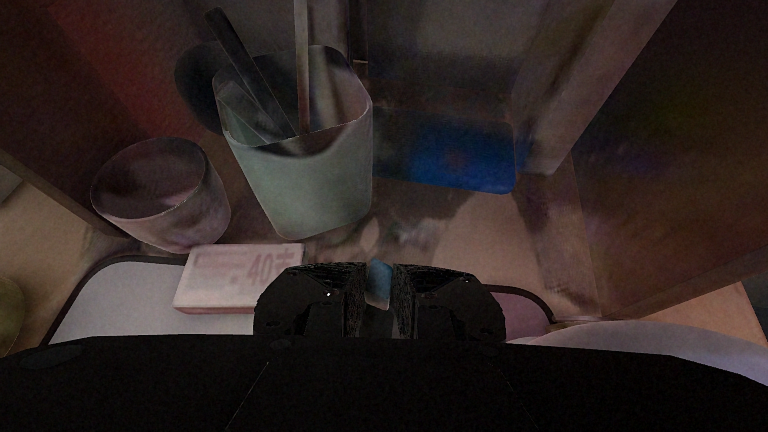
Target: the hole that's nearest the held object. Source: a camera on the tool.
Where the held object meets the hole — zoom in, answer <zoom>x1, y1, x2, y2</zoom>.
<zoom>300, 200, 500, 400</zoom>
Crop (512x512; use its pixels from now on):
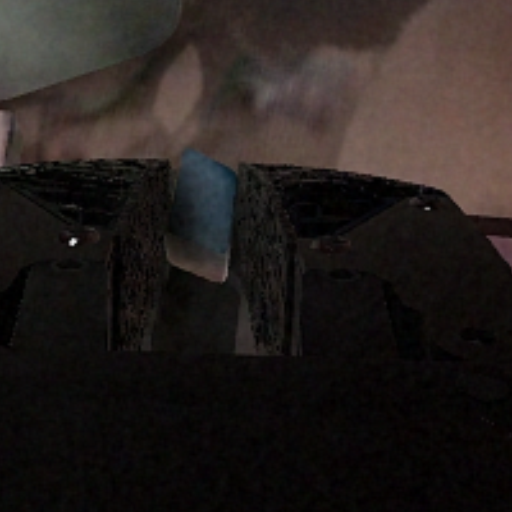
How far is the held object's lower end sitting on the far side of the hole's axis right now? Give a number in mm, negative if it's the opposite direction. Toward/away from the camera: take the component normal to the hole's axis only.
14.1
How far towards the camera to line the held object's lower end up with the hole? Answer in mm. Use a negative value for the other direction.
14.1
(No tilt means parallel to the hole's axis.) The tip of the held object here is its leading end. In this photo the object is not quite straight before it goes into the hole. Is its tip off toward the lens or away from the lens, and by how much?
Toward the lens, 4°
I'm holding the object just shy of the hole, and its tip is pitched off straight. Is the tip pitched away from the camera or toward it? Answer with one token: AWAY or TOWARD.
TOWARD
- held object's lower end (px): (203, 231)
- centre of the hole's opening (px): (199, 311)
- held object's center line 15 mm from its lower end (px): (204, 199)
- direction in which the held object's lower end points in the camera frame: [-0.03, 0.59, 0.81]
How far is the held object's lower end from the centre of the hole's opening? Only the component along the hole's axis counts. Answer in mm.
Unclear from nearly end-on: about 3 to 22 mm. A look from the side would settle it.
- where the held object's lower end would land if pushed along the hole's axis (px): (202, 241)
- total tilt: 4°
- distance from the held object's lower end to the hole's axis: 14.1 mm
